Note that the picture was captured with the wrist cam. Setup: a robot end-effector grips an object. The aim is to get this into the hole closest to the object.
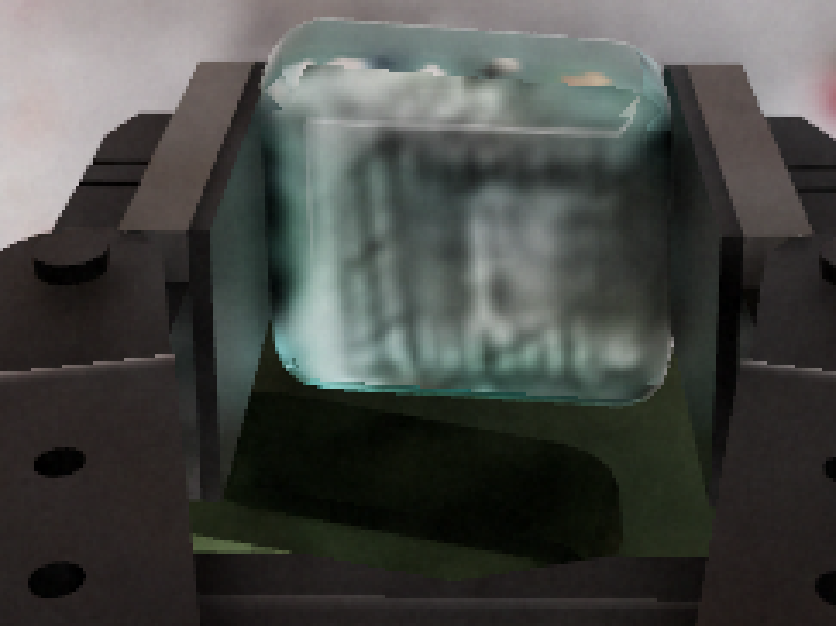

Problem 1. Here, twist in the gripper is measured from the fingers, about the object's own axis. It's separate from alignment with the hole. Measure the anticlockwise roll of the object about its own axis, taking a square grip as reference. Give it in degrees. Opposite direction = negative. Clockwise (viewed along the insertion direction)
0
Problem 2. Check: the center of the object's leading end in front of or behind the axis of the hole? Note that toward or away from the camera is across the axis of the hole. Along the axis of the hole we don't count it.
Behind
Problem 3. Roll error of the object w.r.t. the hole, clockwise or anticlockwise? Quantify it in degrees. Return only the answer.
1° anticlockwise
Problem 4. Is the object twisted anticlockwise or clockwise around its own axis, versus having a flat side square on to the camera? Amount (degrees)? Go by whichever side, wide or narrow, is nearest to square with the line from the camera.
1° anticlockwise
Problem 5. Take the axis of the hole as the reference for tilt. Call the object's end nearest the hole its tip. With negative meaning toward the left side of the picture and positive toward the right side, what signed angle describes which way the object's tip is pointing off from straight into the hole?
+7°
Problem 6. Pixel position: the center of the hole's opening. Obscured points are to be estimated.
[413, 473]
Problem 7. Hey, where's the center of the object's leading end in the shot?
[469, 368]
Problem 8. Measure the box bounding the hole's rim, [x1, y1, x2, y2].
[198, 391, 621, 564]
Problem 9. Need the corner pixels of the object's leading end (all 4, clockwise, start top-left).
[300, 319], [641, 341], [654, 421], [282, 396]
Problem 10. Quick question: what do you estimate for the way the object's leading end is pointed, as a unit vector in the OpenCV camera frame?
[-0.06, 0.96, 0.26]
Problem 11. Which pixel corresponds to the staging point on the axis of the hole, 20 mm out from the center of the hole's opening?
[452, 273]
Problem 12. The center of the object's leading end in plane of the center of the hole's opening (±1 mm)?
No
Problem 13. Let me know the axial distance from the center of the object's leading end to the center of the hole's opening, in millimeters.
7
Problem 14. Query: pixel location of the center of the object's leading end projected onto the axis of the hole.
[426, 407]
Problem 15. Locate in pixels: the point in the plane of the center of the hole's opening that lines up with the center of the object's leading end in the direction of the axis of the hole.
[456, 431]
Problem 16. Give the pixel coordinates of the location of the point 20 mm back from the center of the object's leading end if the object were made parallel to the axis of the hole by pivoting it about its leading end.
[509, 172]
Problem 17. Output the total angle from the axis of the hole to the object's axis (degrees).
7
